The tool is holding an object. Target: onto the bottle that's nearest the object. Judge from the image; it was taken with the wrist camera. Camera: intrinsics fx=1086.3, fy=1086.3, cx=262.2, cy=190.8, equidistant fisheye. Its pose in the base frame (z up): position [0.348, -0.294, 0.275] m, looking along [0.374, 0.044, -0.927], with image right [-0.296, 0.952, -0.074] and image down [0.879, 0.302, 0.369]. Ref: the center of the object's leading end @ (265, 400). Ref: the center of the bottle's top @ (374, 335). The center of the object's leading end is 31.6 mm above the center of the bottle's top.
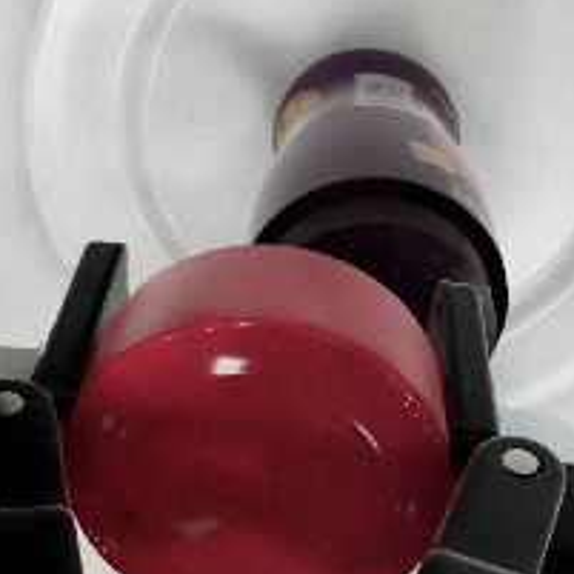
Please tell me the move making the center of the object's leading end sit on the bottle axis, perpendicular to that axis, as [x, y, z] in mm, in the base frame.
[1.3, 17.4, 0.0]
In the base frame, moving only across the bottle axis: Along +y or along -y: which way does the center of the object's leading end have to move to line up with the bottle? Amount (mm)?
+y, 17.4 mm
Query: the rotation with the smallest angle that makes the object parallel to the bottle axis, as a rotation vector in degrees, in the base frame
[0, 0, 0]
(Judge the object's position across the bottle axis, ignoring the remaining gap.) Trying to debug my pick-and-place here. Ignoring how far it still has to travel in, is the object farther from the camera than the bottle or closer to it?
Closer
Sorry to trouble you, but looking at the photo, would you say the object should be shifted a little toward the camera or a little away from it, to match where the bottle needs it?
away
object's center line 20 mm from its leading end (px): (254, 485)
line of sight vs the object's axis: 33 degrees
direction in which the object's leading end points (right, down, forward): [0.07, -0.37, 0.92]
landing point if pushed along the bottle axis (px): (279, 299)
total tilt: 0 degrees
